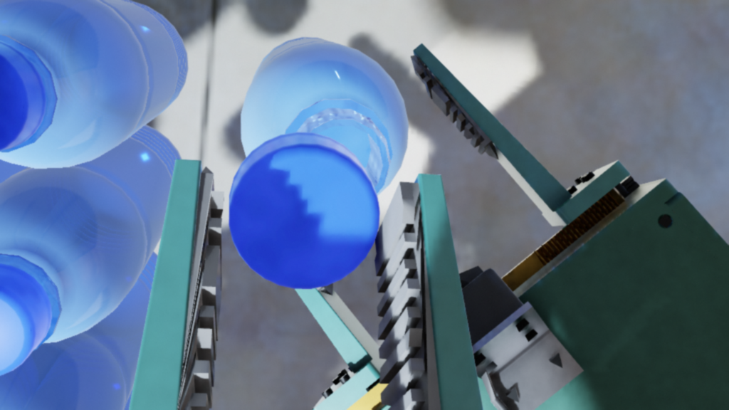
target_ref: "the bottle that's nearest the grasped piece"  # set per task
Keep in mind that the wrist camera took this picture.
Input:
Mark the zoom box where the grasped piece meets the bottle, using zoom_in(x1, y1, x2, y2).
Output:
zoom_in(180, 10, 510, 340)
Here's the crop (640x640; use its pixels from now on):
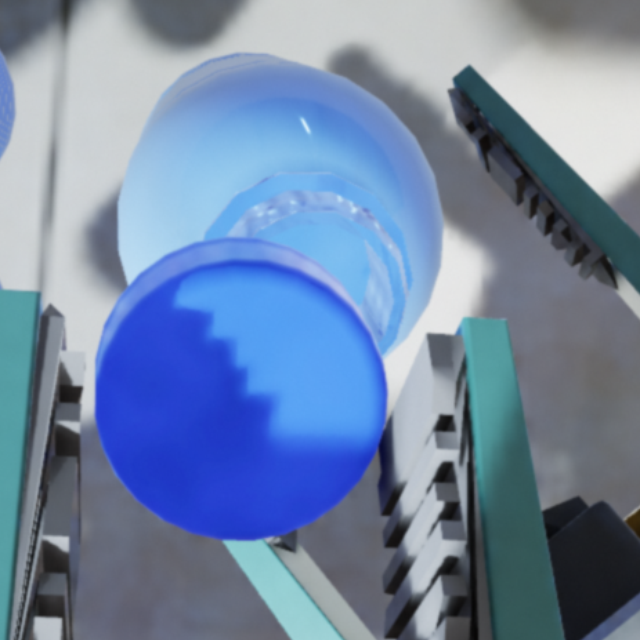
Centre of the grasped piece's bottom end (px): (236, 374)
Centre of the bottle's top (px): (315, 301)
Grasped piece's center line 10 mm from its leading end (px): (242, 398)
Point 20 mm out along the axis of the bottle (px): (331, 335)
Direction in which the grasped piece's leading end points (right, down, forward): [-0.15, -0.24, 0.96]
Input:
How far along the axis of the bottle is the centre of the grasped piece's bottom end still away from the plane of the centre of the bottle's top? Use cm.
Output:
Can't tell exactly from nearly end-on: roughly 2.80 to 4.60 cm. A look from the side would settle it.
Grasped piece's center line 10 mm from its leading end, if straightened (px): (240, 400)
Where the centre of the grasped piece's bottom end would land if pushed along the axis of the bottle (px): (226, 304)
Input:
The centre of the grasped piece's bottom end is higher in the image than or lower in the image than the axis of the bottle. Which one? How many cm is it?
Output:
0.01 cm lower
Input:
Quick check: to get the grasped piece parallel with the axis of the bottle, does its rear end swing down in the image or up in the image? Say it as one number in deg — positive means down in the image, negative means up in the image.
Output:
1
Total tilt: 1°
